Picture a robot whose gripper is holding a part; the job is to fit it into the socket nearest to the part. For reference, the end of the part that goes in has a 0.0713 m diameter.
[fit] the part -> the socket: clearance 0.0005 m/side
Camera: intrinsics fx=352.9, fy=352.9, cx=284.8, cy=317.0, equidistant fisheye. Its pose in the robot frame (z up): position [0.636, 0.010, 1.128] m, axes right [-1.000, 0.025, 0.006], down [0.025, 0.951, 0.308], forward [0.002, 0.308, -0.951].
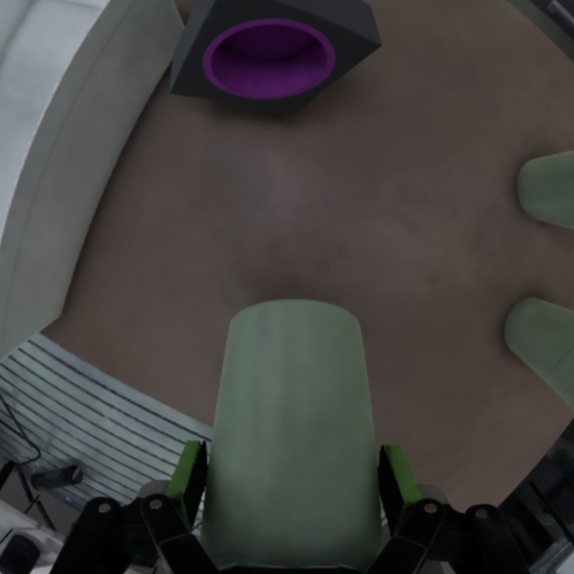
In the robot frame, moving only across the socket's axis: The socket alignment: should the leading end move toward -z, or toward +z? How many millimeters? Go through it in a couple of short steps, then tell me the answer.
Move to the right ≈ -4.7 mm, along [-1.00, -0.04, 0.00]
Move away from the viewer ≈ -0.5 mm, along [-0.01, 0.30, -0.95]
z: -4.7 × 0.0 + -0.5 × -0.95 = 0.5 mm
Final answer: 0.5 mm +z
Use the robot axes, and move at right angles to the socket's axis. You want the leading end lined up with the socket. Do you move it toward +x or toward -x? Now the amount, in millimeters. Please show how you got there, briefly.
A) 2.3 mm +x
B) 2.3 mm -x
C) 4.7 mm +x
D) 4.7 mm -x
Move to the right ≈ -4.7 mm, along [-1.00, -0.04, 0.00]
Move away from the viewer ≈ -0.5 mm, along [-0.01, 0.30, -0.95]
x: -4.7 × -1.0 + -0.5 × -0.01 = 4.7 mm
Final answer: C
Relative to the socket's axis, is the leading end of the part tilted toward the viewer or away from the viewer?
away
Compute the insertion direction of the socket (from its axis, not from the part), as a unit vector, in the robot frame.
[0.04, -0.95, -0.30]
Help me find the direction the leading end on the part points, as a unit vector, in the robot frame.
[-0.05, -0.72, -0.69]
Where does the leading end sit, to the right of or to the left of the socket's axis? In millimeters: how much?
4.7 mm right
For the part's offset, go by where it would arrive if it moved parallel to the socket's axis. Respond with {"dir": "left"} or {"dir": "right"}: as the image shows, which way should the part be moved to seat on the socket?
{"dir": "left"}
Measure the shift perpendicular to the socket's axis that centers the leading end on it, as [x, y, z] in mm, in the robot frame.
[4.7, 0.0, 0.5]
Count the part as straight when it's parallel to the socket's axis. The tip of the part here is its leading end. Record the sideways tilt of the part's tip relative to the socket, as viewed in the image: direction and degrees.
Right, 4°
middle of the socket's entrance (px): (269, 63)
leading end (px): (295, 328)
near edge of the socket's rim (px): (265, 24)
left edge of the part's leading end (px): (231, 327)
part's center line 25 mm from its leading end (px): (294, 375)
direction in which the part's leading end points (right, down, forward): [0.03, -0.90, 0.43]
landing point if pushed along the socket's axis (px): (276, 63)
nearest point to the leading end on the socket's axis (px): (286, 328)
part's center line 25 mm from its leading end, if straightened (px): (298, 376)
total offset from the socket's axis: 4.7 mm
